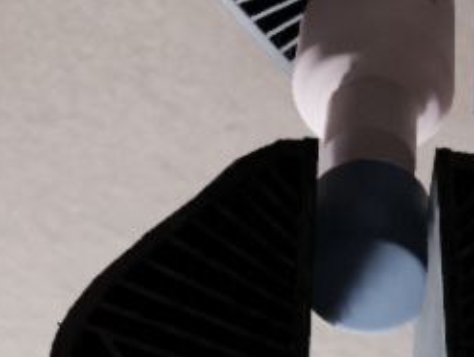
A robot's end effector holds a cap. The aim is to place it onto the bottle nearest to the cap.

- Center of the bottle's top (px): (367, 166)
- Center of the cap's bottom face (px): (367, 206)
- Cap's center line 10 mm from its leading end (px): (367, 258)
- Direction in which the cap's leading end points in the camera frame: [0.05, -0.54, 0.84]
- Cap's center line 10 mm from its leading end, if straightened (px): (364, 259)
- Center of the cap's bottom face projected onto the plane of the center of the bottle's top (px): (368, 191)
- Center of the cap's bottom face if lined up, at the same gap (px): (367, 180)

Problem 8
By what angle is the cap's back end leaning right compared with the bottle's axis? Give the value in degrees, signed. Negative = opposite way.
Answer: 2

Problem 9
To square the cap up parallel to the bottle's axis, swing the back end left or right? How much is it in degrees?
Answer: 2° left

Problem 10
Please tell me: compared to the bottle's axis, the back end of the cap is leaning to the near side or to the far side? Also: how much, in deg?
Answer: 1° to the near side

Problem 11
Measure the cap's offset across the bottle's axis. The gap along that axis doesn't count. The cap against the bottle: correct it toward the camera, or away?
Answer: toward the camera

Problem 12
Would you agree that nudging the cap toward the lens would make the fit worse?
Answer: No
